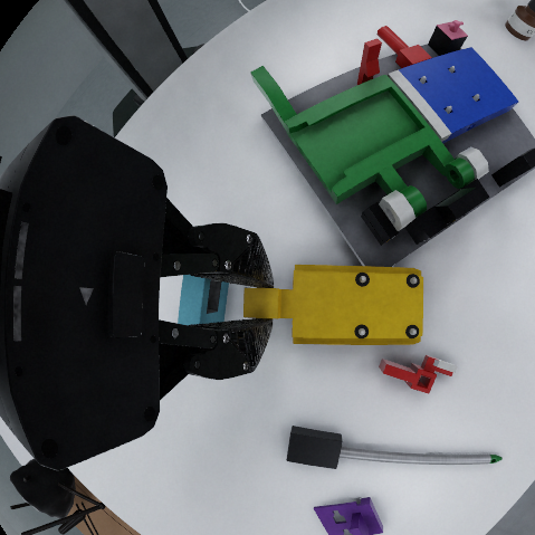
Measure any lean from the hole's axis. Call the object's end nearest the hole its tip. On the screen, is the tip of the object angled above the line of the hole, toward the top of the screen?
No
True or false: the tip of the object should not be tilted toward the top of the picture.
False
